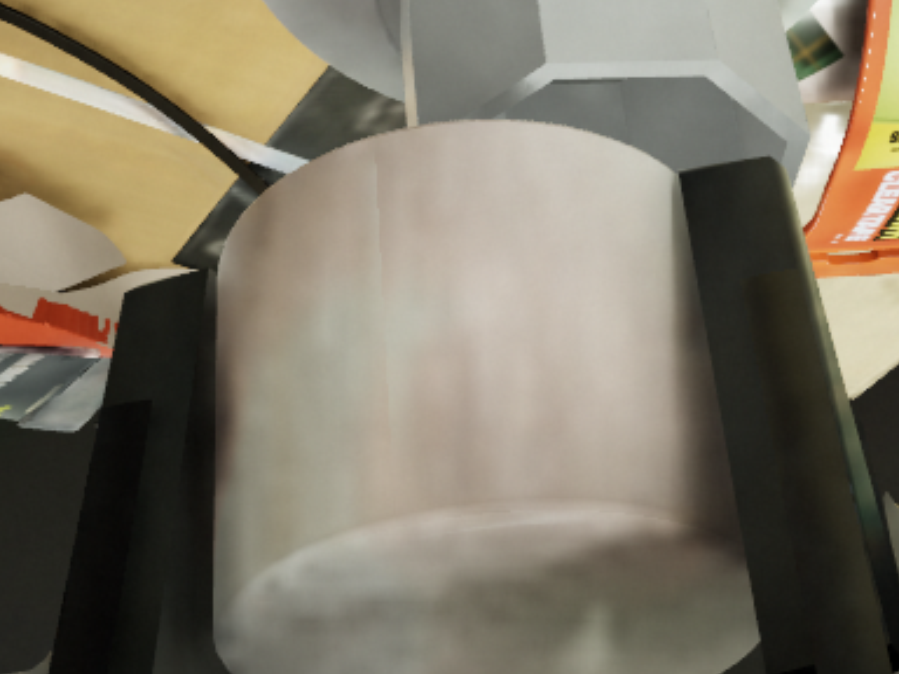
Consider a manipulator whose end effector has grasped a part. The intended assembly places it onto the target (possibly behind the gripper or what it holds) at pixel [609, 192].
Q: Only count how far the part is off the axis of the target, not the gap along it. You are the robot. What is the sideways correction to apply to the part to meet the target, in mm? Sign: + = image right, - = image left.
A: +9.9 mm

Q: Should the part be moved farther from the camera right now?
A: No
